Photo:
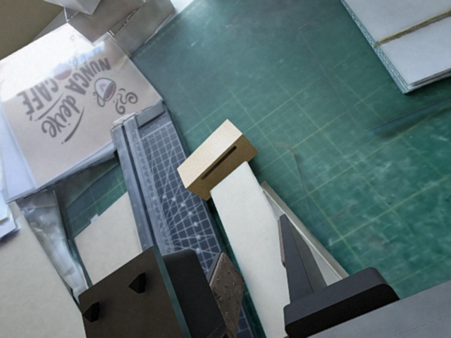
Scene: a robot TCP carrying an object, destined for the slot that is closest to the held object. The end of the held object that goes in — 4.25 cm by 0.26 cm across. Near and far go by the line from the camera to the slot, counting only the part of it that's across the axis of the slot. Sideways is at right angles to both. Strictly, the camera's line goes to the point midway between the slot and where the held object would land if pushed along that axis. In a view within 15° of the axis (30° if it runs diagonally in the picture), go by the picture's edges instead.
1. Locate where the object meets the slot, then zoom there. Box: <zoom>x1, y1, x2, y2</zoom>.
<zoom>150, 58, 430, 338</zoom>
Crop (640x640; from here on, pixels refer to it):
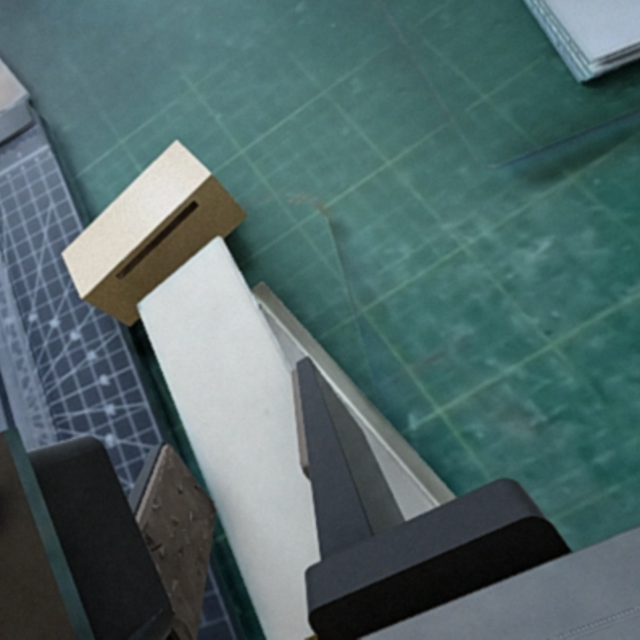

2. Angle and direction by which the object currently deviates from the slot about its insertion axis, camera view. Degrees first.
12° counterclockwise

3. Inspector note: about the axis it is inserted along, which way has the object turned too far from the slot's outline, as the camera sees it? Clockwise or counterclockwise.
counterclockwise

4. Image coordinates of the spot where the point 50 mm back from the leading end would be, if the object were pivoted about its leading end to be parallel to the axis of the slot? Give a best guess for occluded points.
[247, 373]

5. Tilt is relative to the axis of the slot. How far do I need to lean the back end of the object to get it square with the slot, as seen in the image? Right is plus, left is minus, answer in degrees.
9°

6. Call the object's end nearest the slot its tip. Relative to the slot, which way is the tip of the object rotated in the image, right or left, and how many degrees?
Right, 9 degrees

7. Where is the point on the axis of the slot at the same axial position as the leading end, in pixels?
[181, 275]

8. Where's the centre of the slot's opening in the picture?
[156, 240]

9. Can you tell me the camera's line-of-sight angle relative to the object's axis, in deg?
58°

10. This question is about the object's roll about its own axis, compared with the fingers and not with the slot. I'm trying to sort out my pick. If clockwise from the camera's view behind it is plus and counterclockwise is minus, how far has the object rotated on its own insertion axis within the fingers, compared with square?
-11°

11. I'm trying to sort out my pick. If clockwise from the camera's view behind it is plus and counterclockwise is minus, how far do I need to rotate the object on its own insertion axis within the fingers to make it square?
11°

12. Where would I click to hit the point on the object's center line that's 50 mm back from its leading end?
[234, 398]

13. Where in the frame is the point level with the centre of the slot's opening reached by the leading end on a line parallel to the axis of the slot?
[151, 236]

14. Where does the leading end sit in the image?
[176, 271]

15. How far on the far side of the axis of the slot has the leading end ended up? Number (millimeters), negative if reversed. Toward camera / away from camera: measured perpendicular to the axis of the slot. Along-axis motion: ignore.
-3.3

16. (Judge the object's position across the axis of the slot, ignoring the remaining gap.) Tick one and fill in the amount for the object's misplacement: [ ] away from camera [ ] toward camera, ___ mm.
Toward camera, 3.3 mm

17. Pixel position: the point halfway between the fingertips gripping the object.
[252, 441]

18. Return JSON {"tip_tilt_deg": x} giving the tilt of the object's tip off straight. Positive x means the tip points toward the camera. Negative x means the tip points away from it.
{"tip_tilt_deg": 12}

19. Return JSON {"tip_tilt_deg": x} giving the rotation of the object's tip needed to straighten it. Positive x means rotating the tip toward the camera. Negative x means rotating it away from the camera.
{"tip_tilt_deg": -12}
